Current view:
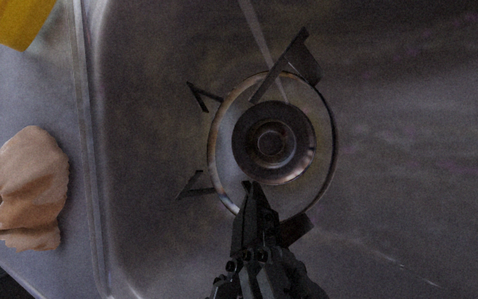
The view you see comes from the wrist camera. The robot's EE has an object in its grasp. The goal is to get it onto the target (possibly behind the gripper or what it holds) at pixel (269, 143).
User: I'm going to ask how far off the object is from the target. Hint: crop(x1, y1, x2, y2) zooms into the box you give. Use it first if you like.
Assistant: crop(160, 60, 390, 290)
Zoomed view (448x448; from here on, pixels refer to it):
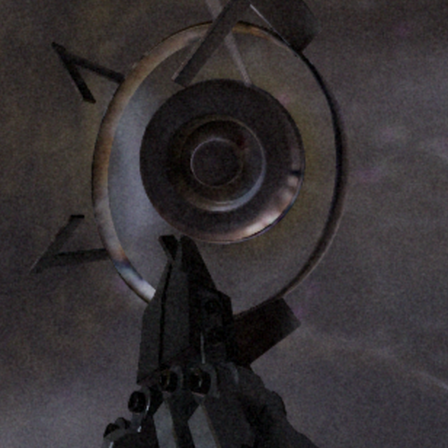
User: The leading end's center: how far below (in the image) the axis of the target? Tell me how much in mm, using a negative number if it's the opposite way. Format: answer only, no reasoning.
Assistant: -1
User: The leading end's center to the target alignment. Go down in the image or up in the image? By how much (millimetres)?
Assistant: Down, 1 mm
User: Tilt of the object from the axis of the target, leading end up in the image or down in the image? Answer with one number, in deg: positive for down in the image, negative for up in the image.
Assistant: 10
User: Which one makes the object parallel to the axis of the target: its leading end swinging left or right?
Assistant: Left
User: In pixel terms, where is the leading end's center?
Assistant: (192, 170)
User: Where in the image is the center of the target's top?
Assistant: (212, 163)
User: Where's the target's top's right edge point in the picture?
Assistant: (283, 165)
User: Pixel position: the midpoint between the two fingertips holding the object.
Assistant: (181, 236)
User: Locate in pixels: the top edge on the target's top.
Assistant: (214, 96)
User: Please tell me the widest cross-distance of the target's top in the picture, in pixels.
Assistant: 131 px
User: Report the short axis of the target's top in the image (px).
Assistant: 128 px
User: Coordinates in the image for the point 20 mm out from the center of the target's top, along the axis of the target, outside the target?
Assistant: (207, 165)
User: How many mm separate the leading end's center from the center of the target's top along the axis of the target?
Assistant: Unclear when looking along the axis: probably 44 to 73 mm. A side view would settle it.
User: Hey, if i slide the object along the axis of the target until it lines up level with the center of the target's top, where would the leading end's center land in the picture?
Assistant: (212, 162)
